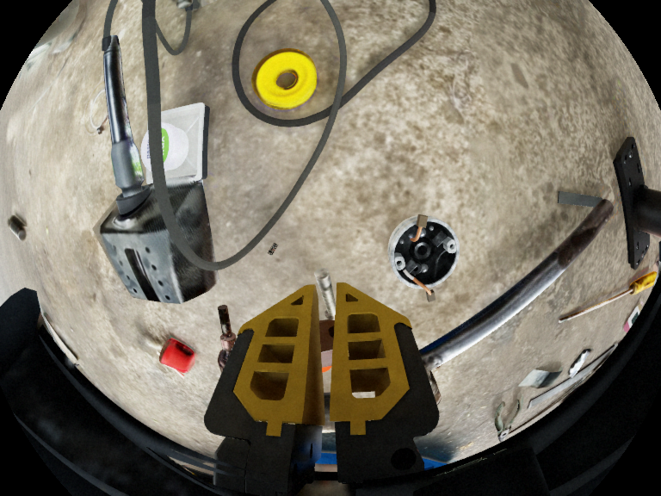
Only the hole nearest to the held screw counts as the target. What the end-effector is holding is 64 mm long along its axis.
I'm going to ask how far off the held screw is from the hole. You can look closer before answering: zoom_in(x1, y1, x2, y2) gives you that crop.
zoom_in(280, 260, 390, 370)
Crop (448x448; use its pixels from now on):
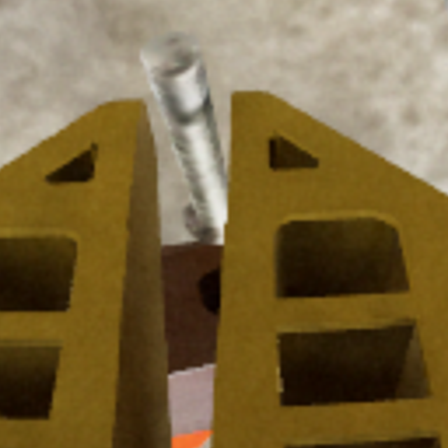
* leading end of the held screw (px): [217, 220]
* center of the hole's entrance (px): [234, 290]
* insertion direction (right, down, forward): [0.12, 0.68, 0.72]
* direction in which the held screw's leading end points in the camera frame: [0.07, 0.48, 0.88]
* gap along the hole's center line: 30 mm
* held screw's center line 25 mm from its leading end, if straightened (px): [194, 127]
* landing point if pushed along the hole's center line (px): [237, 300]

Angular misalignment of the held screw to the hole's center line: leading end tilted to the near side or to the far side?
far side

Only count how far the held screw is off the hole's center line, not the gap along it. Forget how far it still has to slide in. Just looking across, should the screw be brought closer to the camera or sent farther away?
farther away

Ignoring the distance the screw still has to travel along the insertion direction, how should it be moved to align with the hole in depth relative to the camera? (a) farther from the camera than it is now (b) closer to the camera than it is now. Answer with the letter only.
a
